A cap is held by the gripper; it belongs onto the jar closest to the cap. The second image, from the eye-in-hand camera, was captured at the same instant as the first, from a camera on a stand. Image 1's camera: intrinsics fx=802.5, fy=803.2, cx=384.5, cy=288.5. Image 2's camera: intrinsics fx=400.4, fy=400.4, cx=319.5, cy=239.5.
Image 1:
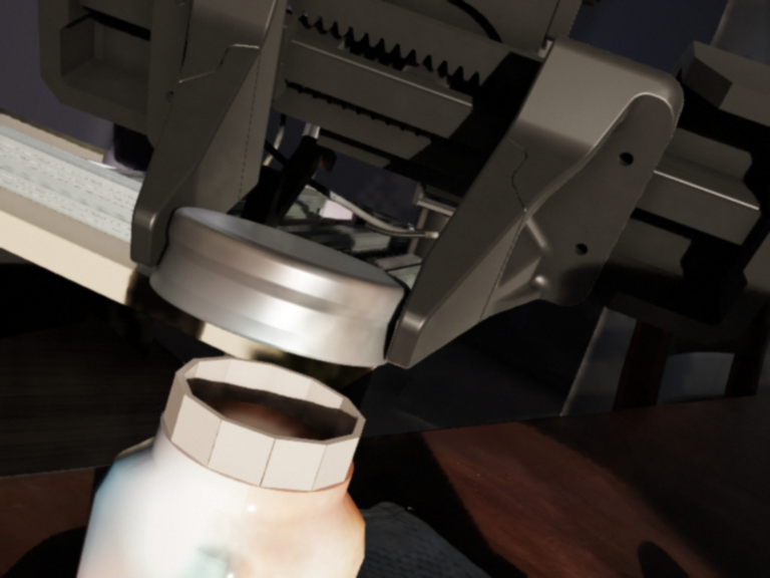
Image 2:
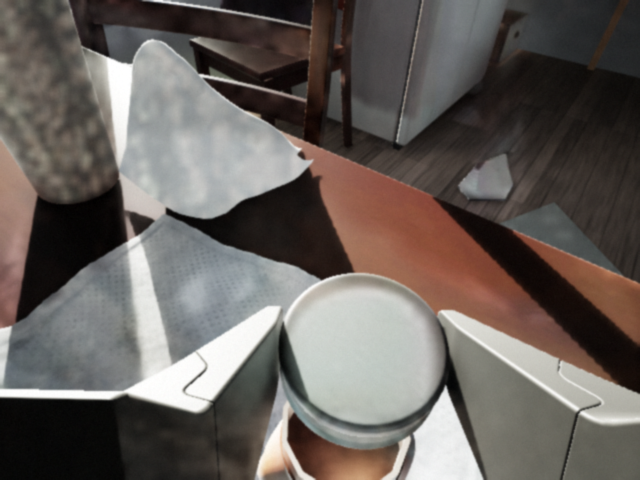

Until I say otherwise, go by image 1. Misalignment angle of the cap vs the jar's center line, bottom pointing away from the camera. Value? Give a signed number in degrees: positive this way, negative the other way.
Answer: -5
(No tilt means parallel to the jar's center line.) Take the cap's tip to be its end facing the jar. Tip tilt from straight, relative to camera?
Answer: 5° toward the camera.
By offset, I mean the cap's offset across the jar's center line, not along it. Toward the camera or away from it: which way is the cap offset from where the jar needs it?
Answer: Toward
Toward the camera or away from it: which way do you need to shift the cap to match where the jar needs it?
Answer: Away
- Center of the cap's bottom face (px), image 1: [272, 318]
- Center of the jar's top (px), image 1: [273, 396]
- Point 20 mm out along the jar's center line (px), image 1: [305, 296]
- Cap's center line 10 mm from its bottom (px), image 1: [291, 263]
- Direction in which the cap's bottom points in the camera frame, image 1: [-0.34, 0.93, 0.11]
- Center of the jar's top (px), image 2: [345, 423]
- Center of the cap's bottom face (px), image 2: [359, 363]
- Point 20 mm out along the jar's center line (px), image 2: [351, 391]
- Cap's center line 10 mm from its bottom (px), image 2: [362, 345]
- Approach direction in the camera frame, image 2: [-0.04, 0.72, 0.70]
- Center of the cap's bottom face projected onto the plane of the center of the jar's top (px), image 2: [353, 391]
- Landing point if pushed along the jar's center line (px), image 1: [244, 407]
